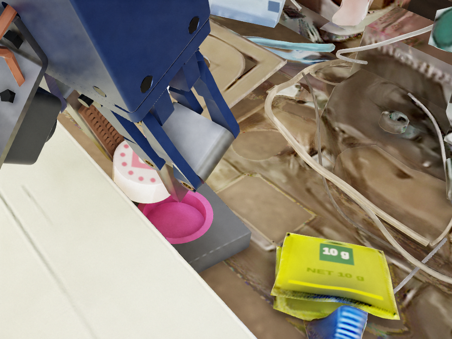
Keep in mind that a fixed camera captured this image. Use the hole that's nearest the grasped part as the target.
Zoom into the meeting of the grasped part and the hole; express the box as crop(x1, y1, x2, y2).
crop(20, 100, 250, 330)
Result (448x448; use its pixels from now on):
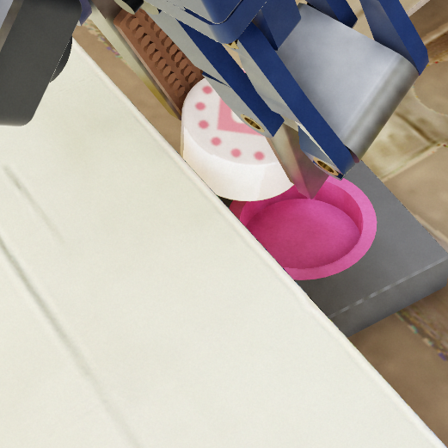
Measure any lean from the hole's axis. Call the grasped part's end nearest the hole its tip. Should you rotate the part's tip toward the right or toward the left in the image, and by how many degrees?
Toward the right, 7°
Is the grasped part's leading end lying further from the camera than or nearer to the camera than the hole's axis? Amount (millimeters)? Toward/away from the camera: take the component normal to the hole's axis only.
3.2 mm further
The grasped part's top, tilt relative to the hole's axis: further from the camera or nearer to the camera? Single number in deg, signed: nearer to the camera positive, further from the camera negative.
+8
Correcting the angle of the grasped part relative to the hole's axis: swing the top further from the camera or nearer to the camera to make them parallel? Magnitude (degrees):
8° further
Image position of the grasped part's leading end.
[244, 150]
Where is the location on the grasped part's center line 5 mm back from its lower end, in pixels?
[246, 139]
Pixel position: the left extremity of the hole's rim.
[239, 222]
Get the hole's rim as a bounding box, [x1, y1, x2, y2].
[239, 177, 363, 268]
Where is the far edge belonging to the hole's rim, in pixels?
[300, 177]
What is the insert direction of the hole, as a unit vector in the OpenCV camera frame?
[-0.08, 0.74, 0.67]
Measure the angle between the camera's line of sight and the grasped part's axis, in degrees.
39
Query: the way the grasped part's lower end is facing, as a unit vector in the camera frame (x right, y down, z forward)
[-0.22, 0.64, 0.74]
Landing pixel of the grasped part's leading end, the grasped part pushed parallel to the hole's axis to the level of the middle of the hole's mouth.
[246, 214]
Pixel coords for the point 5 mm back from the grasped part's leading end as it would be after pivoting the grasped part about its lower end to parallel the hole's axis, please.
[244, 137]
